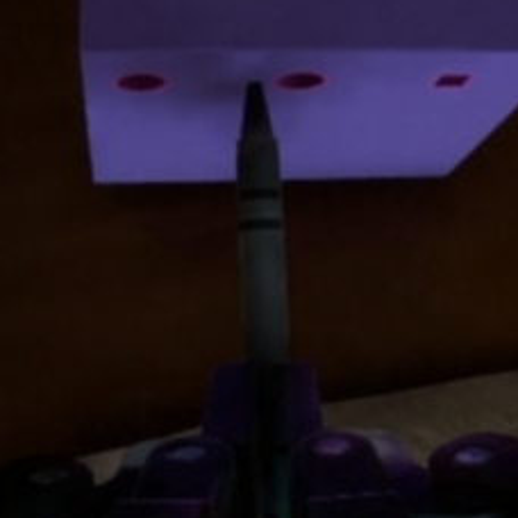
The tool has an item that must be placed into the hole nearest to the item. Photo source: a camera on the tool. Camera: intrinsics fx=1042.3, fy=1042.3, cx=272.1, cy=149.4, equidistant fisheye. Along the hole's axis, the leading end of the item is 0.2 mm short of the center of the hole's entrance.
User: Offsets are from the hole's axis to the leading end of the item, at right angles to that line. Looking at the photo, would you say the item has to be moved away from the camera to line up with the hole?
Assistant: Yes

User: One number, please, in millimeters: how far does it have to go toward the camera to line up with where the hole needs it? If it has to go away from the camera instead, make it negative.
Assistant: -2.6 mm

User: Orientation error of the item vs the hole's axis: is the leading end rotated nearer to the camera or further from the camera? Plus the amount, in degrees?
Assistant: Nearer, 1.3°
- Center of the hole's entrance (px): (300, 81)
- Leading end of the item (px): (254, 80)
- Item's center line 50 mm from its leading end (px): (266, 344)
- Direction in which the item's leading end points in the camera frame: [-0.05, -0.96, 0.27]
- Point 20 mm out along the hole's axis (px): (307, 181)
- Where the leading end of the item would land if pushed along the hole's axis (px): (254, 79)
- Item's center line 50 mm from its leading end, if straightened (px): (269, 344)
